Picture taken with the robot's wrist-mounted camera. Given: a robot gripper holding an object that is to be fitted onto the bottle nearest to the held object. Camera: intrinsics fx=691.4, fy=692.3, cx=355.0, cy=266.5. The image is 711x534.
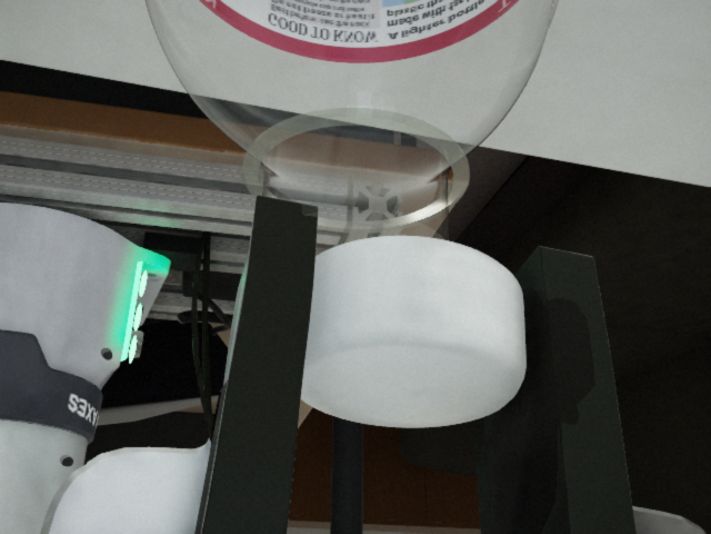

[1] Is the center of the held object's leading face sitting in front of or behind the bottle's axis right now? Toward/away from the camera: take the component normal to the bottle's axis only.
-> behind
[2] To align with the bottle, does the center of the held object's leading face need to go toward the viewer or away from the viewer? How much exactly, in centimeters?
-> 0.55 cm toward
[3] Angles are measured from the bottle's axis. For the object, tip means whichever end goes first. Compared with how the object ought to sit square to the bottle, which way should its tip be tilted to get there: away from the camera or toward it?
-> Toward it
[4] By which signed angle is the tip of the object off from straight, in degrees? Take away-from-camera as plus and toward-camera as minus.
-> +8.5°
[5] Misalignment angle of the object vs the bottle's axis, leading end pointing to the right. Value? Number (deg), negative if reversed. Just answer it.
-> 1.8
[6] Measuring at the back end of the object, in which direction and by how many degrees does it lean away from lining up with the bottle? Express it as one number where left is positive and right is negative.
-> +1.8°
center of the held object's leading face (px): (403, 300)
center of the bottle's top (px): (353, 256)
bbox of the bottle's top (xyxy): [257, 209, 450, 292]
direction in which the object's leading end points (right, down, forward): [0.06, -0.84, 0.54]
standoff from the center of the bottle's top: 0.34 cm
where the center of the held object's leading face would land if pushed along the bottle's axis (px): (403, 275)
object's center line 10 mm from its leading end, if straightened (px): (404, 381)
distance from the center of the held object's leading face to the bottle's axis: 0.81 cm
